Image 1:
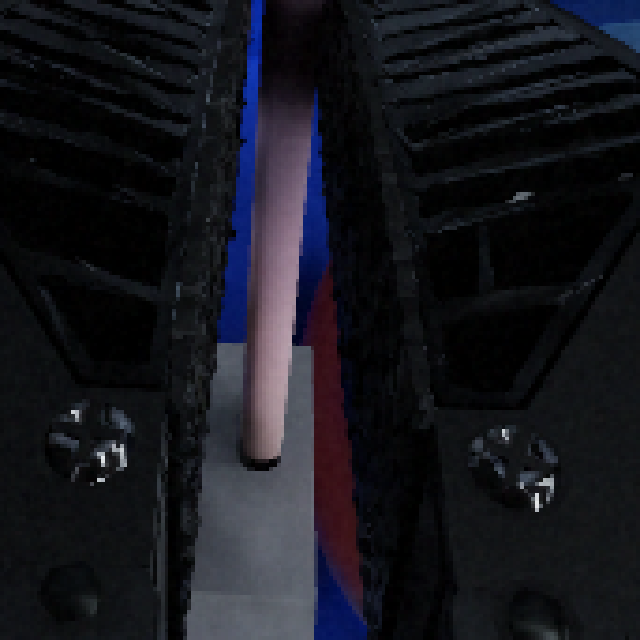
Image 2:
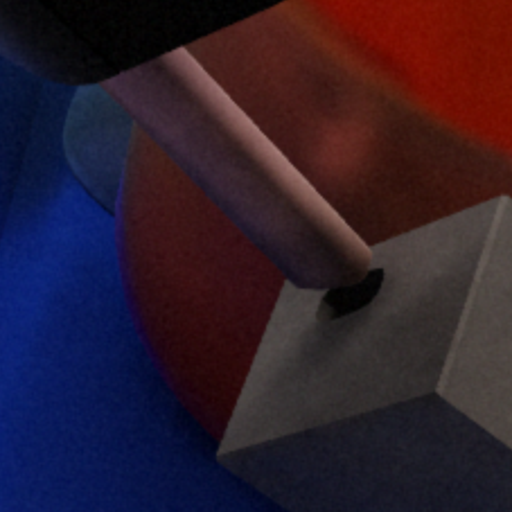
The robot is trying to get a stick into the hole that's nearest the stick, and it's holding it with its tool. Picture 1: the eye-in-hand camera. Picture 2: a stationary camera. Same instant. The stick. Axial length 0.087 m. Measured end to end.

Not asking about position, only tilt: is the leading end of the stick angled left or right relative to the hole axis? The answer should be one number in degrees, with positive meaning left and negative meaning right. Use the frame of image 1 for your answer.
1
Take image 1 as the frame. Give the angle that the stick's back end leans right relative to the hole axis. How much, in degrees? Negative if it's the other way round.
1
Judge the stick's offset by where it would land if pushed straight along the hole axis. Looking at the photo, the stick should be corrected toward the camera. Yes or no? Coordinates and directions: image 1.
No
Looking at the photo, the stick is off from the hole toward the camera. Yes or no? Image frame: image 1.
Yes
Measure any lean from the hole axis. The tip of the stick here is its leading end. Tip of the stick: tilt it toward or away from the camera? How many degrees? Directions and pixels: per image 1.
Toward, 12°
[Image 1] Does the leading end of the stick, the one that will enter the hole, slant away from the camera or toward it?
away
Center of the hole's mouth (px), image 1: [258, 433]
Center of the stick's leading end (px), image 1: [261, 426]
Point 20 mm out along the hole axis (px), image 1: [261, 324]
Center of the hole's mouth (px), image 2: [349, 295]
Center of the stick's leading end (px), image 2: [340, 276]
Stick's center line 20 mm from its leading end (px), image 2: [244, 175]
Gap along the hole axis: 3.1 mm
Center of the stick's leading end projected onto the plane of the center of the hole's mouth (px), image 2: [358, 290]
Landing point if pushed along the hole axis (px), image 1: [261, 442]
